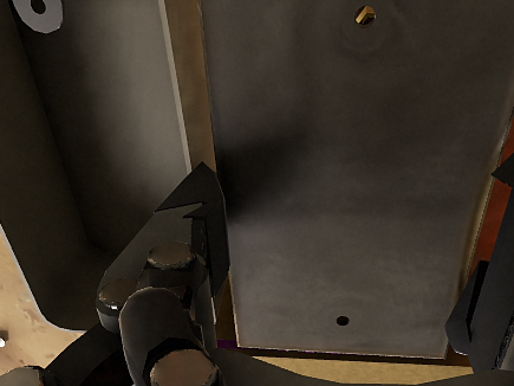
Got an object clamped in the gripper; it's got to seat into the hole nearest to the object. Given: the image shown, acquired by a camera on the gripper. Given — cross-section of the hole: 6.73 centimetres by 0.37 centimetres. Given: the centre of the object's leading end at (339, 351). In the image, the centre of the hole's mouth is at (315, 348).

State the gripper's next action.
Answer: Shift the object 7.6 mm left and 2.2 mm away from the camera. Then guide it straight in.
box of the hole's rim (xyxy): [213, 339, 422, 357]
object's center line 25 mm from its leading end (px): (344, 291)
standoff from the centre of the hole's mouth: 1.1 mm
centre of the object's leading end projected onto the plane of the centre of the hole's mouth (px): (338, 354)
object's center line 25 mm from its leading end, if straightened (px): (342, 291)
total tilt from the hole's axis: 1.0°
